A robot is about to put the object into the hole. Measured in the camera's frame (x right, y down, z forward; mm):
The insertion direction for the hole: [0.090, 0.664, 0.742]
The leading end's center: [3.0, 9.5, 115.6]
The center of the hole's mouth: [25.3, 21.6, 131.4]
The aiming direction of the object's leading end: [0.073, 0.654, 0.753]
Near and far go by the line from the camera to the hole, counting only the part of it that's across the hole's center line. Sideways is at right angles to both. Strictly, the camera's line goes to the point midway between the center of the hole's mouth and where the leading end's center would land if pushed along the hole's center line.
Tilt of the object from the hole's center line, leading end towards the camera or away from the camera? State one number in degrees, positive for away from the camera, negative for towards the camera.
+0.8

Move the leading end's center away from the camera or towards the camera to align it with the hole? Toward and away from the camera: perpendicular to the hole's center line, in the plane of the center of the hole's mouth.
away

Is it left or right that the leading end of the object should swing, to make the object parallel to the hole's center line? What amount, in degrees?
1.0 deg right

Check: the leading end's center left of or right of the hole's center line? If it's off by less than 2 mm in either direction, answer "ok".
left
